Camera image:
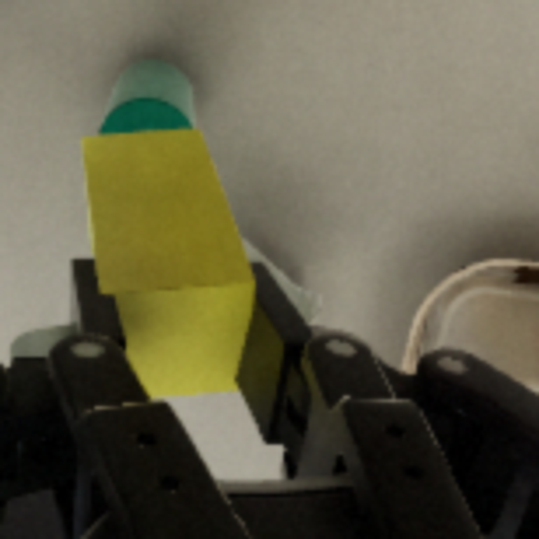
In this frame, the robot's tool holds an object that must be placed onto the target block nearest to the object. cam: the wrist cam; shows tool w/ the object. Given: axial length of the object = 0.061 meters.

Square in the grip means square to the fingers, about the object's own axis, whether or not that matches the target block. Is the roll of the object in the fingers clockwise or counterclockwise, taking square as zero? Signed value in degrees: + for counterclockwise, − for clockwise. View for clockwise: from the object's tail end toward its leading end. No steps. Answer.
7.3

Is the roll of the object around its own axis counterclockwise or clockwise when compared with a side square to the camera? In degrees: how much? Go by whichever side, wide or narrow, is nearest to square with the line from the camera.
clockwise, 9.1°

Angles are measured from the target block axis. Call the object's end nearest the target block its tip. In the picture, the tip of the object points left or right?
left

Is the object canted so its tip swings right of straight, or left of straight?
Left

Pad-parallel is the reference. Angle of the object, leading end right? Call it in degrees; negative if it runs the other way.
1.4

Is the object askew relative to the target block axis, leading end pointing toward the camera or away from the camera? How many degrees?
toward, 11.3°

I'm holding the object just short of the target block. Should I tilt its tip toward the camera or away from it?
Away from the camera.
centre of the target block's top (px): (146, 145)
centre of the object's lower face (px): (142, 181)
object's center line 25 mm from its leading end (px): (155, 239)
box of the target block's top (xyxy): [97, 98, 196, 191]
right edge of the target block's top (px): (196, 152)
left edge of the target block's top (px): (97, 139)
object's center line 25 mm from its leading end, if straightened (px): (138, 218)
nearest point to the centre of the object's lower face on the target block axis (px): (142, 180)
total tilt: 15.2°
